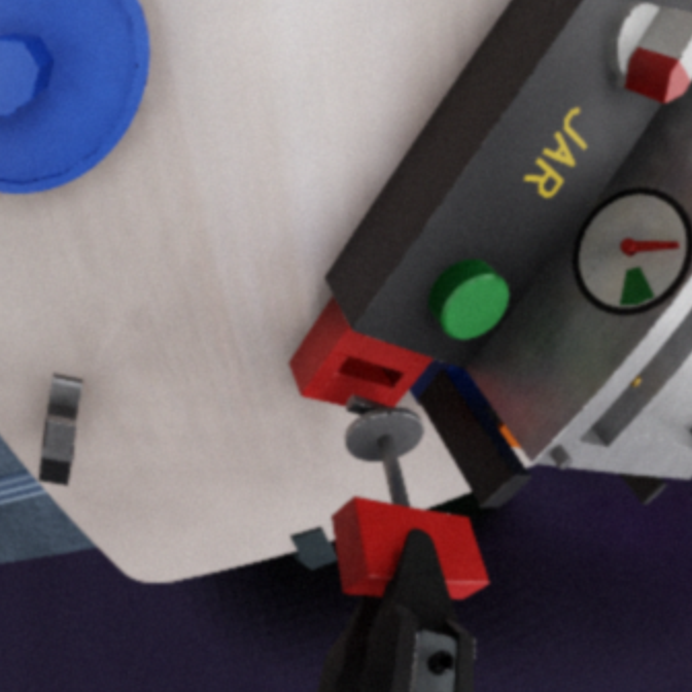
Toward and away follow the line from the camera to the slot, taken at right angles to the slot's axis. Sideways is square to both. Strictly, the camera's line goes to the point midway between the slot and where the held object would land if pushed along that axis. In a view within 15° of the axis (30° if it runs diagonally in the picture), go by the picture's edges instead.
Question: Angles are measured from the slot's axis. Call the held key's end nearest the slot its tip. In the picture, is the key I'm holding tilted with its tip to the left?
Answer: No
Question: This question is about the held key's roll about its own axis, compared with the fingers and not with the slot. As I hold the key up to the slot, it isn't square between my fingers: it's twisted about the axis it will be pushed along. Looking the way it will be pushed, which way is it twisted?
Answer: Clockwise
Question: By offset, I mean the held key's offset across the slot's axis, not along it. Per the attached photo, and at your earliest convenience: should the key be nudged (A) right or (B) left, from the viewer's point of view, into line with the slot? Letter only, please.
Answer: A
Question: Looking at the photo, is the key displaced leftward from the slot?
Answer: Yes
